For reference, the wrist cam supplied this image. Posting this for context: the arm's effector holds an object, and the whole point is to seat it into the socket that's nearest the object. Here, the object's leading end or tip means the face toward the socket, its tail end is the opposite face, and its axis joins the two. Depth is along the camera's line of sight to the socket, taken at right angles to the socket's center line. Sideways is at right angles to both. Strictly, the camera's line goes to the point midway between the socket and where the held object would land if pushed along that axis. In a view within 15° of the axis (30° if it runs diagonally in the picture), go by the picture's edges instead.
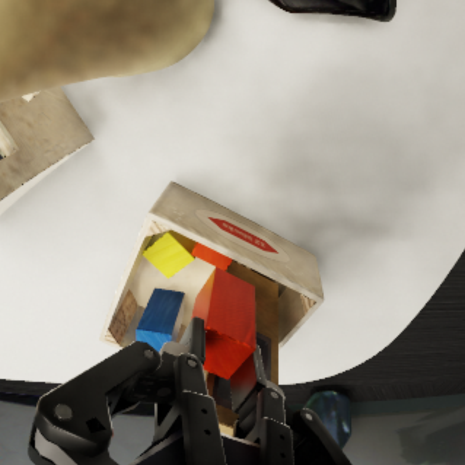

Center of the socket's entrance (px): (245, 366)
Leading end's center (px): (210, 336)
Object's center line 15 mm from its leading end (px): (222, 319)
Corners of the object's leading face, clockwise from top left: (194, 298), (232, 316), (228, 381), (181, 361)
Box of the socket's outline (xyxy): [216, 322, 268, 415]
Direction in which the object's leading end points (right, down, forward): [-0.49, 0.66, 0.57]
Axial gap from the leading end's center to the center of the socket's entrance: 2.8 mm
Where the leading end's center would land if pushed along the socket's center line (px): (208, 339)
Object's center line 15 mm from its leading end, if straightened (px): (222, 320)
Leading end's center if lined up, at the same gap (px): (248, 363)

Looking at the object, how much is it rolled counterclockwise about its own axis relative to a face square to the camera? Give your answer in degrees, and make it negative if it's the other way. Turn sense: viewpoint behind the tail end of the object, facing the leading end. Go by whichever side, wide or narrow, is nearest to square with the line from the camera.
19

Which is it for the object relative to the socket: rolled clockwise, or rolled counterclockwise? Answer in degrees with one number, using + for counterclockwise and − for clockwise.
2

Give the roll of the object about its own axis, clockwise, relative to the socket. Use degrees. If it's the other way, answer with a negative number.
-2

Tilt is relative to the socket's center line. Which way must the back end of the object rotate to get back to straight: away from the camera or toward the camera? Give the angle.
Toward the camera, 3°

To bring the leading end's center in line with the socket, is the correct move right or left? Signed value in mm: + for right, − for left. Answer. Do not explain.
28.0

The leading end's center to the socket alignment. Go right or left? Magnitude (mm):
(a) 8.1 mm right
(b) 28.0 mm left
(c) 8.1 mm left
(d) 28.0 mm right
d
